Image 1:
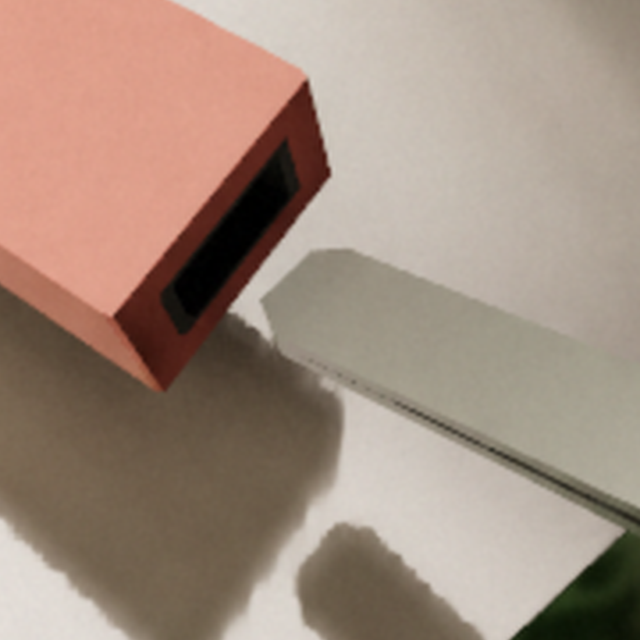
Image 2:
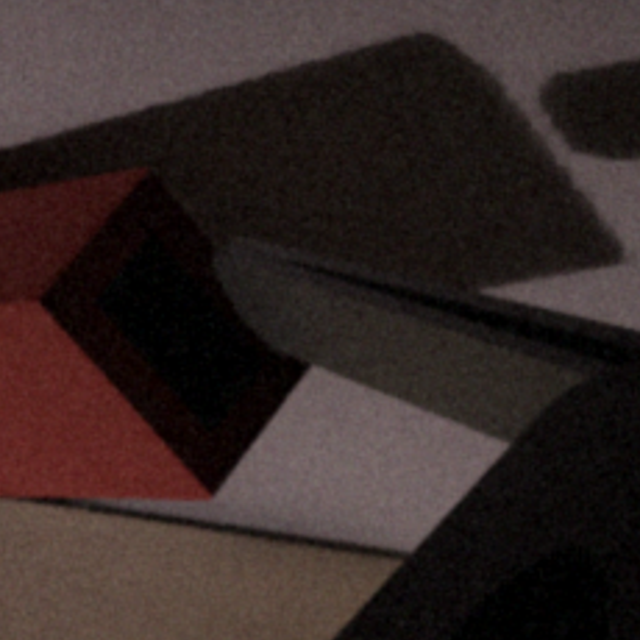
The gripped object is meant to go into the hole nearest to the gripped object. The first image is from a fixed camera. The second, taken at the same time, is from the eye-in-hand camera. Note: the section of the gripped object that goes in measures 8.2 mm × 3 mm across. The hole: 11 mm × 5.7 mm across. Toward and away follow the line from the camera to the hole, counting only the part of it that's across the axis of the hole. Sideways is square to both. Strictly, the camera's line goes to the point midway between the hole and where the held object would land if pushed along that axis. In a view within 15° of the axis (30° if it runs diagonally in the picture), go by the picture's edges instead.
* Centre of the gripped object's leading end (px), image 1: (286, 286)
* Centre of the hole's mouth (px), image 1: (234, 238)
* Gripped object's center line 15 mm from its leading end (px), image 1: (468, 370)
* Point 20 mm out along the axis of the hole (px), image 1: (497, 398)
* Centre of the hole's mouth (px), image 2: (182, 333)
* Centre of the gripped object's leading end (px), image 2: (240, 287)
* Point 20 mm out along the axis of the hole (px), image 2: (359, 320)
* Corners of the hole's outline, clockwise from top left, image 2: (157, 249), (251, 358), (206, 417), (109, 307)
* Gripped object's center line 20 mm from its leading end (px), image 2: (365, 329)
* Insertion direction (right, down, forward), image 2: [-0.62, 0.11, 0.77]
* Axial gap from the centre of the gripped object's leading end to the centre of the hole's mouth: 3.3 mm
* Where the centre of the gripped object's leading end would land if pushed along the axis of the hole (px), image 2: (213, 289)
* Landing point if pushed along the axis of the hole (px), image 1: (247, 262)
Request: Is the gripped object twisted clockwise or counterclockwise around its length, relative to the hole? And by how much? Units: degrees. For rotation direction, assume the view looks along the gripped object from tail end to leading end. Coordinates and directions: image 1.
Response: 9° clockwise
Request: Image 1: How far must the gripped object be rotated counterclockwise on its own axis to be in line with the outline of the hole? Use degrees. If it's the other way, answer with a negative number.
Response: 9
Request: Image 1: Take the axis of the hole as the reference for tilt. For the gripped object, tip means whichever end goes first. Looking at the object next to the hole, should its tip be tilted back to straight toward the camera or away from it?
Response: Its tip should be tilted back toward the camera.
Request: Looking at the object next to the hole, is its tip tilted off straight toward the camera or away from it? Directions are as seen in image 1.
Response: Its tip is tilted off away from the camera.
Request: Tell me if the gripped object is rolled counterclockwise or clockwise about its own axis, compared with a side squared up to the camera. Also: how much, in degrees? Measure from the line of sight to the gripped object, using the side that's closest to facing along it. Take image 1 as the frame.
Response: 28° clockwise
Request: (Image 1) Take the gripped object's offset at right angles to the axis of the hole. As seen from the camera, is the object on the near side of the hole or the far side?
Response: far
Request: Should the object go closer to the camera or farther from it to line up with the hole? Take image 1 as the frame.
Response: Closer
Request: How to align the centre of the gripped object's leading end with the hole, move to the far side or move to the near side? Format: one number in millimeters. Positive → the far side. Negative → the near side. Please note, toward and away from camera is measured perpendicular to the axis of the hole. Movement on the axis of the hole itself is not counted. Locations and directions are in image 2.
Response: -2.9
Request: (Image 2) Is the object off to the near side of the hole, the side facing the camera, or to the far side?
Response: far
